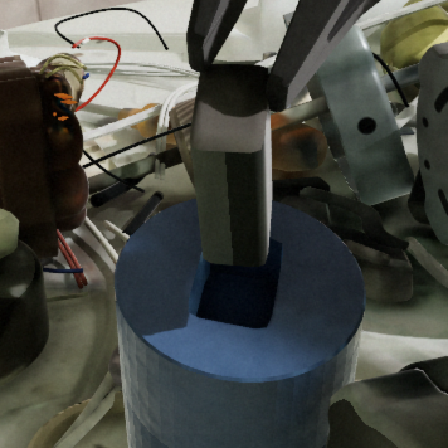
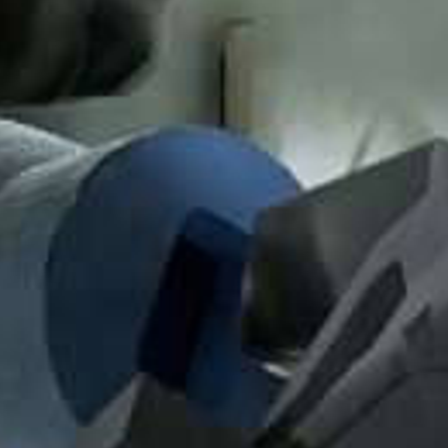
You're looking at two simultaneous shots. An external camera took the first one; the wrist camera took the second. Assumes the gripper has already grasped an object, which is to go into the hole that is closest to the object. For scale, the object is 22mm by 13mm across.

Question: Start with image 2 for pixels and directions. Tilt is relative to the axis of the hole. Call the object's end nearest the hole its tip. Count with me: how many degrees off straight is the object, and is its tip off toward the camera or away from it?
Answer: 7.0 degrees, toward the camera.

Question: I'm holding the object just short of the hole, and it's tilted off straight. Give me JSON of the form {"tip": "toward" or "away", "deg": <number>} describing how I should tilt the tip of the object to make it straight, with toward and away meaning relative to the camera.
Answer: {"tip": "away", "deg": 7.0}

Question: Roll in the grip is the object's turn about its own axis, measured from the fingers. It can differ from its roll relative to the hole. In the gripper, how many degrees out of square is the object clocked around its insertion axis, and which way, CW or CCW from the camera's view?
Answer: 16.4° CCW

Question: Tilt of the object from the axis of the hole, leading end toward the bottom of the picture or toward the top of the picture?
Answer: Down

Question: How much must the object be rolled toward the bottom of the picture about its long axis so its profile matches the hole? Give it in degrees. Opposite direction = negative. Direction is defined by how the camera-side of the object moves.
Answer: -4.7

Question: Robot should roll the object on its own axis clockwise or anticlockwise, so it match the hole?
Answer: clockwise
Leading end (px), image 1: (238, 224)
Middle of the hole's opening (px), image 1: (236, 276)
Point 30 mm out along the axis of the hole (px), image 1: (240, 171)
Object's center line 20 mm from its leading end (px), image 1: (234, 161)
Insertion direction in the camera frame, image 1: [0.10, 0.82, 0.56]
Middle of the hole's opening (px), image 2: (207, 307)
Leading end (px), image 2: (273, 295)
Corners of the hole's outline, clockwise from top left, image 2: (190, 198), (279, 251), (224, 419), (129, 368)
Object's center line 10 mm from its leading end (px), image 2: (323, 278)
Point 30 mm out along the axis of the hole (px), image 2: (337, 287)
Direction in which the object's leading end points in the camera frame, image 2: [-0.67, 0.35, 0.65]
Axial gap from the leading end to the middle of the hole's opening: 15.9 mm
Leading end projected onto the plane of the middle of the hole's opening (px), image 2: (208, 305)
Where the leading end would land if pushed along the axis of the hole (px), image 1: (236, 277)
